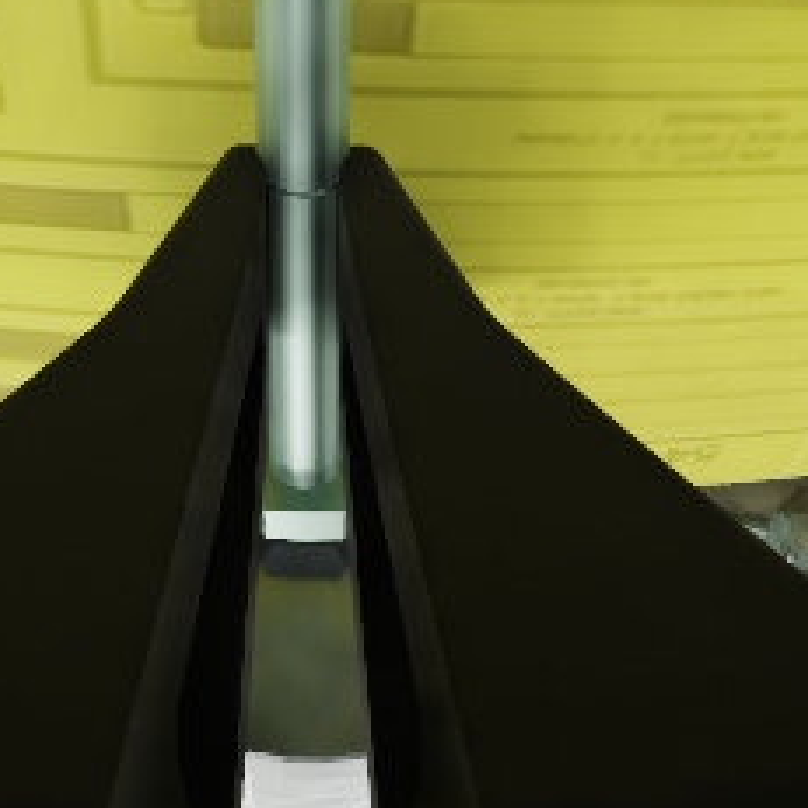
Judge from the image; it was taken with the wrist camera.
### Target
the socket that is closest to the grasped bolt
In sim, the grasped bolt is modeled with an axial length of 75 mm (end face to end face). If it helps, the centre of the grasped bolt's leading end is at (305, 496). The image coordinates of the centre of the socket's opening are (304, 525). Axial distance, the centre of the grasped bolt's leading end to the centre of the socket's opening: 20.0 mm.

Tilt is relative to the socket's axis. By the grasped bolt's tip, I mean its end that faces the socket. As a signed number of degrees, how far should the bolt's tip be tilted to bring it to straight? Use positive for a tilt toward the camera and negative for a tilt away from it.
-16°
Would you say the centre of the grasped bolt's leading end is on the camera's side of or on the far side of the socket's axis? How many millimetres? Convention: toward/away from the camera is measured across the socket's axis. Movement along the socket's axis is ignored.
camera's side, 5 mm
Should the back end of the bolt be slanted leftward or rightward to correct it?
It should be slanted rightward.
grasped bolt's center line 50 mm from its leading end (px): (302, 85)
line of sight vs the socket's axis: 23°
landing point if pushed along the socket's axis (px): (303, 566)
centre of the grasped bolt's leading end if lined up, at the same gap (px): (307, 451)
